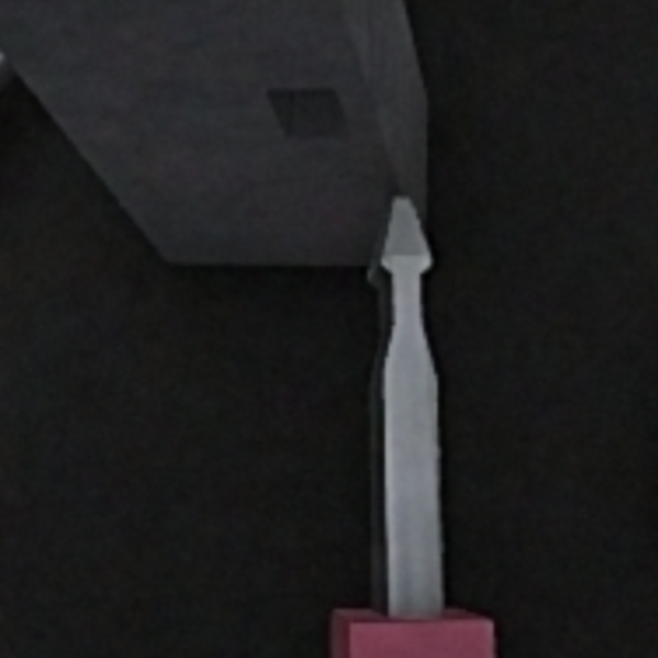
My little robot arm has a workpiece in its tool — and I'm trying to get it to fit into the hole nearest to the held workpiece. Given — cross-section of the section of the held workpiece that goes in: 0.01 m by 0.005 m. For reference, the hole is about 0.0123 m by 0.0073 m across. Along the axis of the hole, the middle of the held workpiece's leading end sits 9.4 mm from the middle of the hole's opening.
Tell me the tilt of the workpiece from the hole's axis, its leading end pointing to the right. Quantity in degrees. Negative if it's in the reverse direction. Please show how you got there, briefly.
Leading end at (397, 203)
30 mm back along its center line: (405, 544)
If it were straight, that would be at (386, 540)
The difference has a component of 21.4 px to the right
At about 11.35 px/mm, that's 21.4 / 11.35 = 1.9 mm
Its tail end leans asin(1.9 / 30) = 4° that way, so its leading end points to the left
So: -4

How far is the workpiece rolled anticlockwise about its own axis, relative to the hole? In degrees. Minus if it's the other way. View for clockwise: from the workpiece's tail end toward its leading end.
-15

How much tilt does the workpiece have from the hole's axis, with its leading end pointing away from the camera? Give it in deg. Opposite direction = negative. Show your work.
If it were straight, the workpiece would be seen about 70° from end-on
It's seen about 78° from end-on
Its tail end leans 78 - 70 = 8° further from the camera, so its leading end points nearer to the camera
So: -8

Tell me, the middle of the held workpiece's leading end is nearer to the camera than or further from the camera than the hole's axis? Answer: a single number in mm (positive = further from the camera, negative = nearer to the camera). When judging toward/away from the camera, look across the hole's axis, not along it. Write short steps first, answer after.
Leading end at (397, 203), hole at (309, 114)
Gap along the axis ≈ 9.4 mm
Pushed straight in, it lands at (399, 116)
Its miss has a component of 3.2 px nearer to the camera
Scale that way ≈ 3.94 px/mm
Offset = 3.2 / 3.94 = 0.8 mm
So: -0.8

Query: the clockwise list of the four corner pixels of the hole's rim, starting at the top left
(264, 89), (334, 88), (352, 137), (286, 138)

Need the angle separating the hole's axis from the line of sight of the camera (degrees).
66°
